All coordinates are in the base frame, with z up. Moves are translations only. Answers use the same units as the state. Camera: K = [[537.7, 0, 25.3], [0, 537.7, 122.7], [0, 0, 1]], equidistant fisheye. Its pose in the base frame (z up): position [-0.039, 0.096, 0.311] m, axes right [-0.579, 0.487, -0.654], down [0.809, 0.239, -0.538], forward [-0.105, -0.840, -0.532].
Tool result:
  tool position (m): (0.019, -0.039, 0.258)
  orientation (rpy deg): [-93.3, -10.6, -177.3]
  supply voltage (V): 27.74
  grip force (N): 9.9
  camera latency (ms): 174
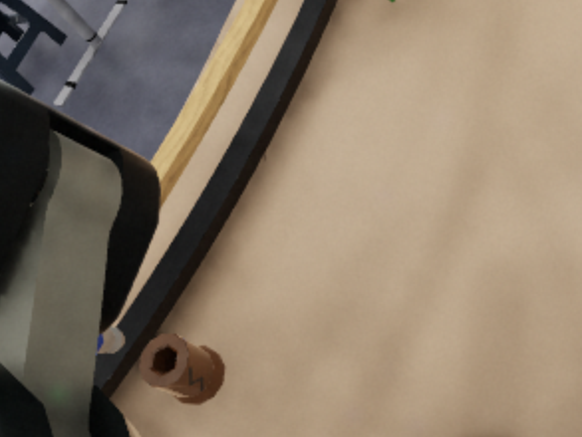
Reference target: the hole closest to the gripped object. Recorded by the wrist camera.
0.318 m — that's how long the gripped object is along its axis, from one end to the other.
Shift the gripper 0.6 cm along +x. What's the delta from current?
(0.006, 0.000, 0.000)
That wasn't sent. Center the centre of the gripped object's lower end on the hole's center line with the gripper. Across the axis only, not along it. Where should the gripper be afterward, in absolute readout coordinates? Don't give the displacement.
(0.017, -0.035, 0.258)
